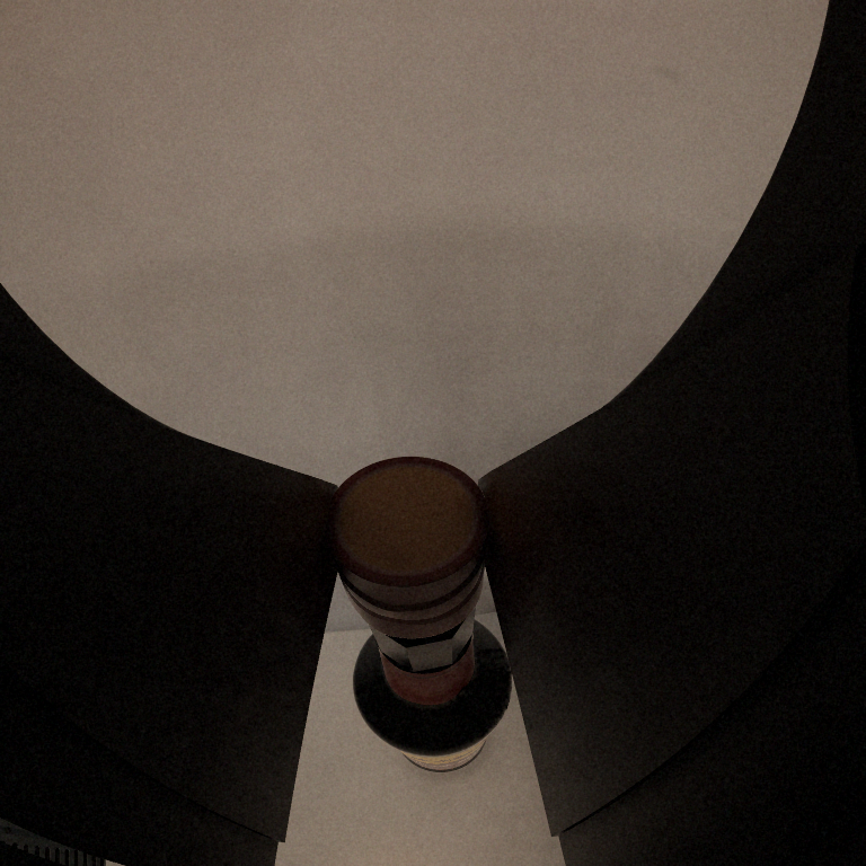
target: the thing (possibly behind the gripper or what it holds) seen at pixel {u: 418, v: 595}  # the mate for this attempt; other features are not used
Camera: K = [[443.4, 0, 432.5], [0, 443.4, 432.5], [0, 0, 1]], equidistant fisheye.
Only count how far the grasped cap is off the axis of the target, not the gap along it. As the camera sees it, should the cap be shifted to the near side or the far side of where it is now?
the near side

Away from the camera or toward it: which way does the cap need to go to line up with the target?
toward

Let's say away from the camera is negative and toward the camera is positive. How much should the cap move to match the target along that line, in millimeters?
+3 mm

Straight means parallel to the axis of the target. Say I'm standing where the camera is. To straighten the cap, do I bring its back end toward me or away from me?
Toward
